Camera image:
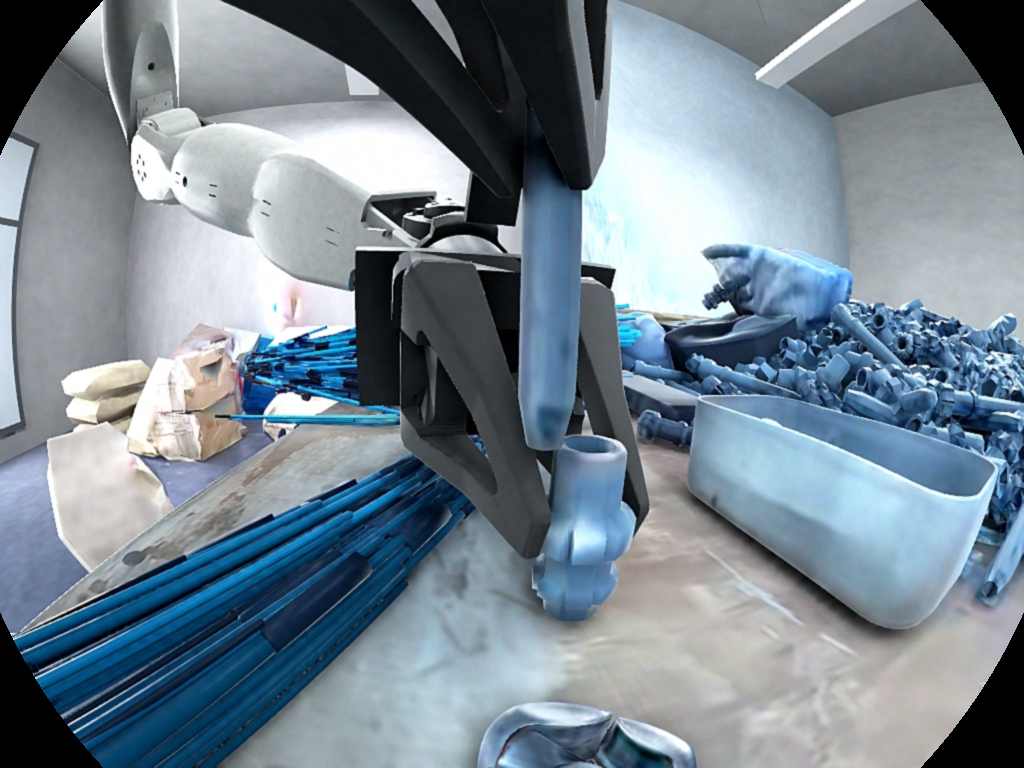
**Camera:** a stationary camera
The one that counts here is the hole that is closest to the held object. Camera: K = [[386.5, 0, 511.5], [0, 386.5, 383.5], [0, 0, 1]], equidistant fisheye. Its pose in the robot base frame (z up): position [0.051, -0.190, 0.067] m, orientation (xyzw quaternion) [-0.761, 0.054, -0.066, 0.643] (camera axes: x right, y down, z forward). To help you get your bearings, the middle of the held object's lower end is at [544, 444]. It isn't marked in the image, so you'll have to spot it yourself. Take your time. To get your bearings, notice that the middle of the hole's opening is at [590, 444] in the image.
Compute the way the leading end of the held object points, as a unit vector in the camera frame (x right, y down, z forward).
[-0.03, 0.98, 0.18]
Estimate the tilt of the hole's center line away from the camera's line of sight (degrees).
72.2 degrees
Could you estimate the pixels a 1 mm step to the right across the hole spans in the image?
4.9
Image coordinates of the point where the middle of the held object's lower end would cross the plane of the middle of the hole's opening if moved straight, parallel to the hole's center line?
[543, 451]
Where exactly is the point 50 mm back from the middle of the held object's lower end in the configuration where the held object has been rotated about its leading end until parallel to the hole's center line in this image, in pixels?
[553, 176]
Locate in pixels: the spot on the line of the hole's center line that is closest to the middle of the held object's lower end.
[591, 438]
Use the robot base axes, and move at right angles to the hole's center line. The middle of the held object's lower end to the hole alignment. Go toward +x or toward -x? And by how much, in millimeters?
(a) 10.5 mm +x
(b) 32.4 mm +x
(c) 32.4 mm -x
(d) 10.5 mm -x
a
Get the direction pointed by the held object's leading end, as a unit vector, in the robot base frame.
[0.01, 0.02, -1.00]
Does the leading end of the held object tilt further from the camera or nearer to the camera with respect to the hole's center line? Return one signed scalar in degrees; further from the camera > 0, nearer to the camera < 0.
1.0
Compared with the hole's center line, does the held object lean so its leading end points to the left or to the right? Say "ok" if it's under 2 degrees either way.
ok
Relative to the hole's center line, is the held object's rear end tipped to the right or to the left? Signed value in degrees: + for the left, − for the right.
0.2
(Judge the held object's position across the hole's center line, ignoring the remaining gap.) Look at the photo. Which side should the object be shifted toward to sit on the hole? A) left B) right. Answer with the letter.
B
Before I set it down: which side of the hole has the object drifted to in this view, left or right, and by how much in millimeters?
Left, 9.0 millimeters
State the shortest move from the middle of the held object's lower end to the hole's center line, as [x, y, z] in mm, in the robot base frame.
[10.5, 2.7, 0.0]
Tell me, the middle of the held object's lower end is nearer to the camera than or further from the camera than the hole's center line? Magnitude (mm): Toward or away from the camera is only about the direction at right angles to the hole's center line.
nearer, 5.9 mm
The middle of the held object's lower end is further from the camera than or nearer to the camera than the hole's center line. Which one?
nearer
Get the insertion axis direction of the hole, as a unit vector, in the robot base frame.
[0.00, 0.00, -1.00]
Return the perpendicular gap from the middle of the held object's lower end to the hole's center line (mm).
10.8 mm
